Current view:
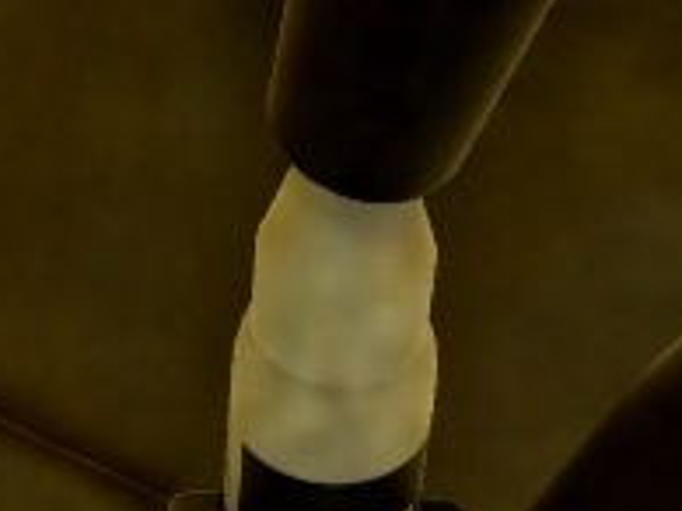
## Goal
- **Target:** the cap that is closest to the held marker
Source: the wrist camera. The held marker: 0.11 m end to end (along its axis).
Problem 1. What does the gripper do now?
Swing the held marker's rear end 11.0° left and 4.3° away from the camera, pivoting on its leading end. Then push it straight in.
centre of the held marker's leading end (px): (355, 151)
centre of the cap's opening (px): (365, 127)
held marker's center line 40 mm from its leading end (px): (322, 494)
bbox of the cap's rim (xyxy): [270, 57, 458, 201]
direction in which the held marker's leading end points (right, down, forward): [0.06, -0.74, -0.67]
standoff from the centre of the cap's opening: 2 mm
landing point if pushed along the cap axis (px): (363, 130)
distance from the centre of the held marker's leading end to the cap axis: 0 mm
